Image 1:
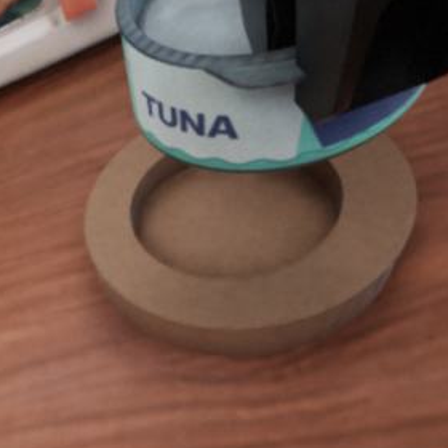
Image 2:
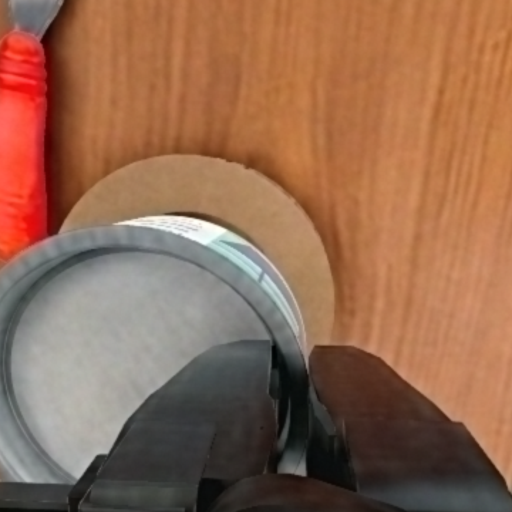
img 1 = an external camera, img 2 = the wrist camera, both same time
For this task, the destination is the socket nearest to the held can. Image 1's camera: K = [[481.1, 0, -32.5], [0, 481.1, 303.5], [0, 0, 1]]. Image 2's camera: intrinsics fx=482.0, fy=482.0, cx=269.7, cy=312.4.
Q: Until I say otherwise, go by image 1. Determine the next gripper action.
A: Move the held can 9 mm left and 7 mm to the far side. Then slide it straight in.
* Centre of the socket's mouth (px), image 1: (226, 199)
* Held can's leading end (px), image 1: (264, 80)
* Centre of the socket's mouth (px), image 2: (188, 307)
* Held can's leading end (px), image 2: (174, 348)
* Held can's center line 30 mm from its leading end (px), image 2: (133, 402)
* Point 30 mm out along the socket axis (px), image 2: (165, 333)
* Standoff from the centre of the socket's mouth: 57 mm
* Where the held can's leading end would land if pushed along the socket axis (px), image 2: (215, 293)
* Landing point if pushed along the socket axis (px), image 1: (254, 213)
